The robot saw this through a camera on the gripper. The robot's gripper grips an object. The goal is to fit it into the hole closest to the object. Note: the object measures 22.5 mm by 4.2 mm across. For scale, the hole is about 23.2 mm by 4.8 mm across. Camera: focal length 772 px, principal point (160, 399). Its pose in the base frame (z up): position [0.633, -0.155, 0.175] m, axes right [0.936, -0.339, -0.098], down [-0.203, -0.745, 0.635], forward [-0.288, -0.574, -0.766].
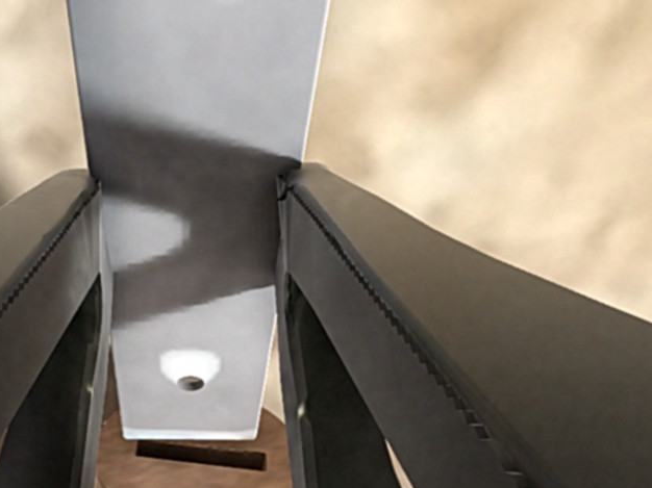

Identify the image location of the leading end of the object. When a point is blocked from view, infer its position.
(189, 429)

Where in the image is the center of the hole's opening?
(200, 454)

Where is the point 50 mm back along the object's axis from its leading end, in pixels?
(193, 216)

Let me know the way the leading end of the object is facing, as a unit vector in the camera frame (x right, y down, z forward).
[0.02, 0.53, 0.85]

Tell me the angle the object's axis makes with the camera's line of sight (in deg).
29.7 deg

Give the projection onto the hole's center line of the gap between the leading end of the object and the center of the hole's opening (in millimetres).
6 mm

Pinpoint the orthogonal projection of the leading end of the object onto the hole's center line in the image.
(204, 431)

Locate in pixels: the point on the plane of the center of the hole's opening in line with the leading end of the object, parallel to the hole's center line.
(186, 452)

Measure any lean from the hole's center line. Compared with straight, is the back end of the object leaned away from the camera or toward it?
Toward the camera

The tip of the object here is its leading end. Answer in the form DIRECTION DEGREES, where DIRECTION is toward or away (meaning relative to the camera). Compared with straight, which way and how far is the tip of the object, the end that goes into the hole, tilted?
away 18.6

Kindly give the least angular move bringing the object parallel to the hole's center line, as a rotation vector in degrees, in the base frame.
[-17, 8, -4]

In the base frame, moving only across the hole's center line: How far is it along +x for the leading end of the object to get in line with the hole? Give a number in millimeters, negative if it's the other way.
2

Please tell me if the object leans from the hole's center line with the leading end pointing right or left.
right

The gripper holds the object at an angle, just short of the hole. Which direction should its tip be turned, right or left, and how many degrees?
Left, 2.9 degrees

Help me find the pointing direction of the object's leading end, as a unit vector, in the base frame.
[-0.33, -0.89, -0.32]

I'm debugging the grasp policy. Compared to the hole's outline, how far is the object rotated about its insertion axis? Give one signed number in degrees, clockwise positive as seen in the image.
-4.8°
